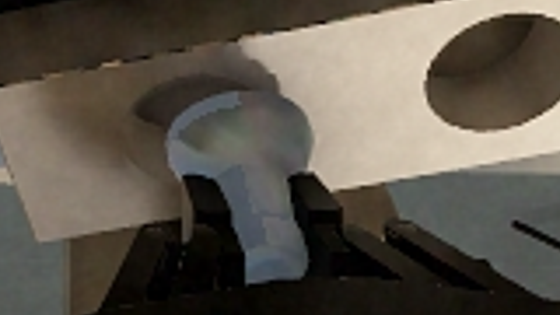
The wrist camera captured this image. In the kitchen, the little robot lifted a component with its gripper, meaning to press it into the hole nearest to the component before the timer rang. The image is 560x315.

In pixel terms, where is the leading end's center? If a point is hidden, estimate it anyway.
(237, 137)
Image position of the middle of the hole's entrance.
(195, 132)
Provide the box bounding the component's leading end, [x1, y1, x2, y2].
[166, 90, 310, 179]
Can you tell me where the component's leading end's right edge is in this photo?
(310, 125)
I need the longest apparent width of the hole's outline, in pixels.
149
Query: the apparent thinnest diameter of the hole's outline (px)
109
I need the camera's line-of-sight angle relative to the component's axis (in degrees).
55
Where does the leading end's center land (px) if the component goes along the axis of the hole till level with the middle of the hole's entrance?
(234, 124)
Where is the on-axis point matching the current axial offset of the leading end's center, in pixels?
(198, 145)
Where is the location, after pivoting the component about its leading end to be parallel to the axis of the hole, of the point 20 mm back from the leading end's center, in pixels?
(256, 205)
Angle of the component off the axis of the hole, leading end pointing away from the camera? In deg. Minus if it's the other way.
-8
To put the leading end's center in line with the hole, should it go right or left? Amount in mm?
9.9 mm left
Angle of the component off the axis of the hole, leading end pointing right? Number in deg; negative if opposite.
2
